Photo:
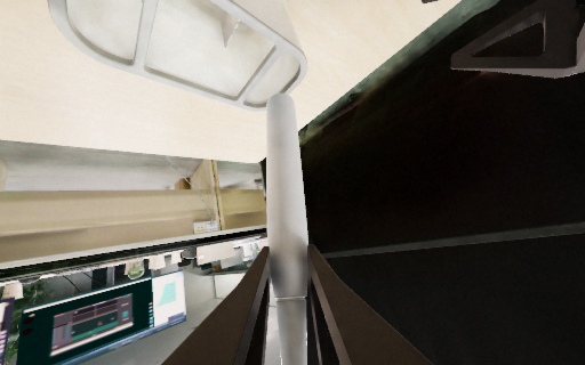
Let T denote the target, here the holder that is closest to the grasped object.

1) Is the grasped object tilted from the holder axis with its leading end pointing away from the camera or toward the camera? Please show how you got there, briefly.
If it were straight, the grasped object would be seen about 53° from end-on
It's seen about 39° from end-on
Its tail end leans 53 - 39 = 14° toward the camera, so its leading end points away from the camera
So: away
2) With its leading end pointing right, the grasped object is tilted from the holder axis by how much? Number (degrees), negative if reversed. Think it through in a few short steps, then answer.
Leading end at (280, 104)
50 mm back along its center line: (283, 150)
If it were straight, that would be at (293, 156)
The difference has a component of 8.5 px left
At about 1.29 px/mm, that's 8.5 / 1.29 = 6.6 mm
Its tail end leans asin(6.6 / 50) = 8° that way, so its leading end points right
So: +8
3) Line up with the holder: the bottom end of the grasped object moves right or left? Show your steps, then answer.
Leading end at (280, 104), holder at (273, 86)
Gap along the axis ≈ 20.5 mm
Pushed straight in, it lands at (275, 85)
Its miss has a component of 2.6 px right
Scale that way ≈ 1.11 px/mm
Offset = 2.6 / 1.11 = 2.3 mm
So: left
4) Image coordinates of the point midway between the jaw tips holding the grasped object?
(288, 253)
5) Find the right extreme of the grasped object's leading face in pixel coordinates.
(294, 102)
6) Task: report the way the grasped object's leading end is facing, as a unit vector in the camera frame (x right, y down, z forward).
[-0.06, -0.87, 0.49]
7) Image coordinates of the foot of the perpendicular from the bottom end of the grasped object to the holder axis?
(278, 105)
